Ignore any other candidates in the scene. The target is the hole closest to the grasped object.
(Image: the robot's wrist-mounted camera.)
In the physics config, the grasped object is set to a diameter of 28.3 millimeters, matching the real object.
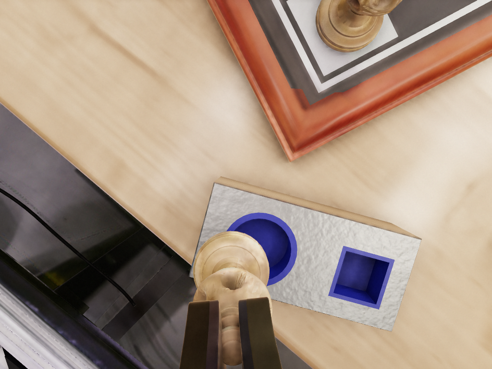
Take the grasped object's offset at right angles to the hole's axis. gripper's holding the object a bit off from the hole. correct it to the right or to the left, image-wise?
to the right
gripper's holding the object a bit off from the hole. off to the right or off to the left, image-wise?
to the left
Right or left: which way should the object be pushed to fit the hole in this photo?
It should be pushed to the right.
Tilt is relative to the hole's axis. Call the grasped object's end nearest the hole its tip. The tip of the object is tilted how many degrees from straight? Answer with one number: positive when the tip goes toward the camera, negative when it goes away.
-4°
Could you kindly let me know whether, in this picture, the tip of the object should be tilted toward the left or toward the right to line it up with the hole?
The tip should be tilted toward the right.
